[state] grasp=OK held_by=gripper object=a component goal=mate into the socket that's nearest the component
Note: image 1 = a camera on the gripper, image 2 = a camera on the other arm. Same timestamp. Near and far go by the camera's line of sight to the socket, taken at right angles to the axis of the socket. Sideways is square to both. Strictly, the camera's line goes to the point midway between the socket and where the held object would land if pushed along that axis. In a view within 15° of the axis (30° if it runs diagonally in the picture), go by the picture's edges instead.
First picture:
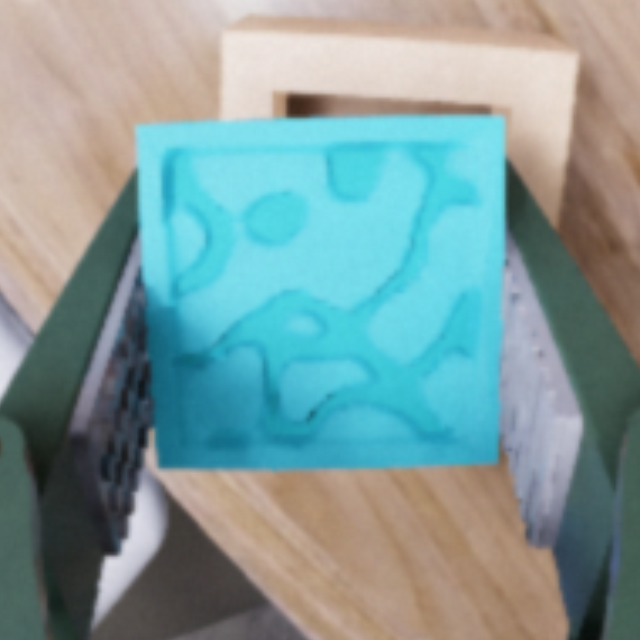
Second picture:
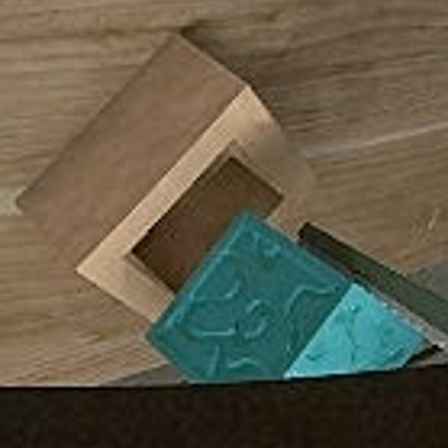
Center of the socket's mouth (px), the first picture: (385, 212)
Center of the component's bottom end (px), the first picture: (323, 245)
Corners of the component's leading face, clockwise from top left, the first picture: (191, 121), (449, 115), (449, 364), (203, 369)
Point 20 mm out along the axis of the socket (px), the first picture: (385, 243)
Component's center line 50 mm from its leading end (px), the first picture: (324, 302)
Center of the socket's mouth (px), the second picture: (209, 226)
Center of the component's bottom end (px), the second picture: (236, 300)
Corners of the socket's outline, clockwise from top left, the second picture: (234, 136), (285, 197), (186, 305), (121, 258)
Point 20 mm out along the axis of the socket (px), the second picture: (248, 260)
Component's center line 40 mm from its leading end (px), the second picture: (317, 363)
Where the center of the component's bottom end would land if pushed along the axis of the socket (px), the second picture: (183, 251)
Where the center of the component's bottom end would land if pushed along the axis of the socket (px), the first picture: (332, 201)
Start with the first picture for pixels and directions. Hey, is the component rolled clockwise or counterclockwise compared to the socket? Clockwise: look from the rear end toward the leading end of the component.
Counterclockwise
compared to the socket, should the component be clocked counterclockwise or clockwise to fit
clockwise
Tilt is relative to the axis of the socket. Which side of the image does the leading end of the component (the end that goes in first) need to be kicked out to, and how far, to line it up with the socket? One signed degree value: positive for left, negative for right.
-3°
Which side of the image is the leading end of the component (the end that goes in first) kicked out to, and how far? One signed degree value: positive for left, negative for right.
3°
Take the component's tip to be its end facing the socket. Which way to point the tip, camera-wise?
Toward the camera.
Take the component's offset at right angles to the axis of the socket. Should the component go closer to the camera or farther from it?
Farther
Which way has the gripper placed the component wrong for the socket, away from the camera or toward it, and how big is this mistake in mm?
Toward the camera, 1.3 mm.
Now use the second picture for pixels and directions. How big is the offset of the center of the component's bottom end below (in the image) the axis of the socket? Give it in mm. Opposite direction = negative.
12.2
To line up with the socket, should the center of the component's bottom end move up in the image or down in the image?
Up
